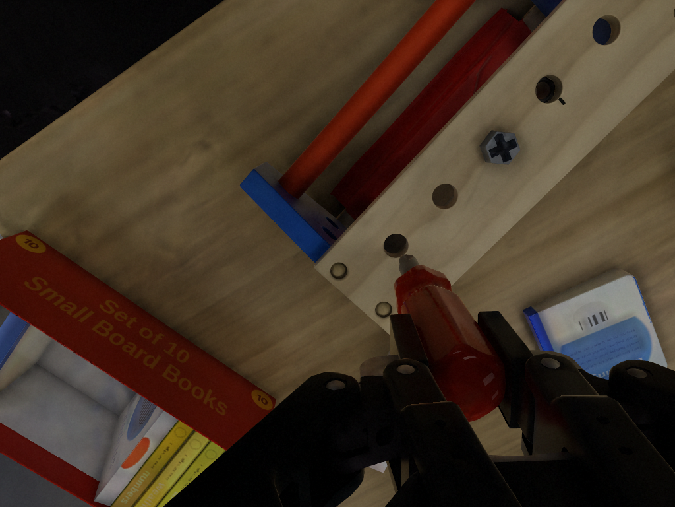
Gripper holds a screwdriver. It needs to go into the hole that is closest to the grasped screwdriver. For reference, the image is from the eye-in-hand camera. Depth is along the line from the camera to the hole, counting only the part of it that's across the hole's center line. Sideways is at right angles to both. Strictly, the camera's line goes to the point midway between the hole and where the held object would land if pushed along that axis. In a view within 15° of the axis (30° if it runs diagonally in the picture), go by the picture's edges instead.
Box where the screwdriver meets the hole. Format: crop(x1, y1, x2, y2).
crop(340, 210, 440, 310)
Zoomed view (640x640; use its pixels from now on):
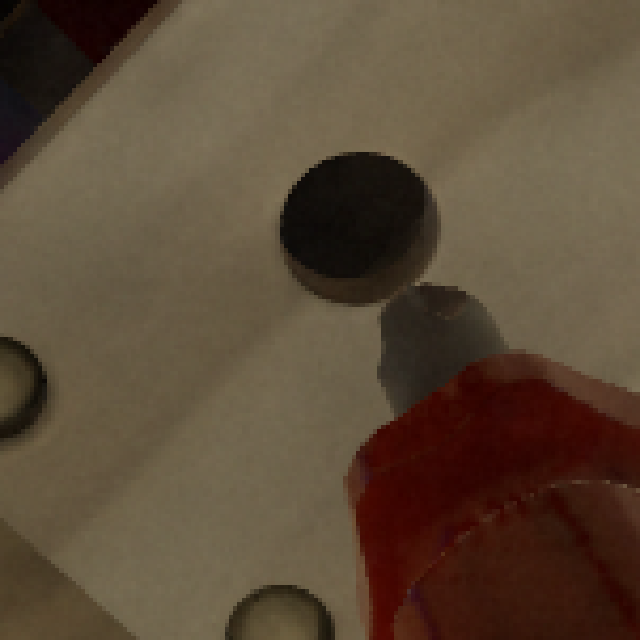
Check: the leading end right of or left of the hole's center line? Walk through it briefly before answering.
Leading end at [415, 305], hole at [359, 229]
Gap along the axis ≈ 27.6 mm
Pushed straight in, it lands at [376, 225]
Its miss has a component of 17.4 px right
Scale that way ≈ 10.83 px/mm
Offset = 17.4 / 10.83 = 1.6 mm
Final answer: right
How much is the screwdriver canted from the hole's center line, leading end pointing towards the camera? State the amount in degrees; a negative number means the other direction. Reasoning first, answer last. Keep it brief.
If it were straight, the screwdriver would be seen about 17° from end-on
It's seen about 18° from end-on
Its tail end leans 18 - 17 = 1° away from the camera, so its leading end points towards the camera
Final answer: +1
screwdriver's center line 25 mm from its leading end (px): [459, 397]
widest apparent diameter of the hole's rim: 159 px
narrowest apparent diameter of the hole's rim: 150 px
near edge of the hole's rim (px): [327, 160]
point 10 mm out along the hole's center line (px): [372, 256]
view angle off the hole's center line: 16°
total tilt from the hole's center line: 1°
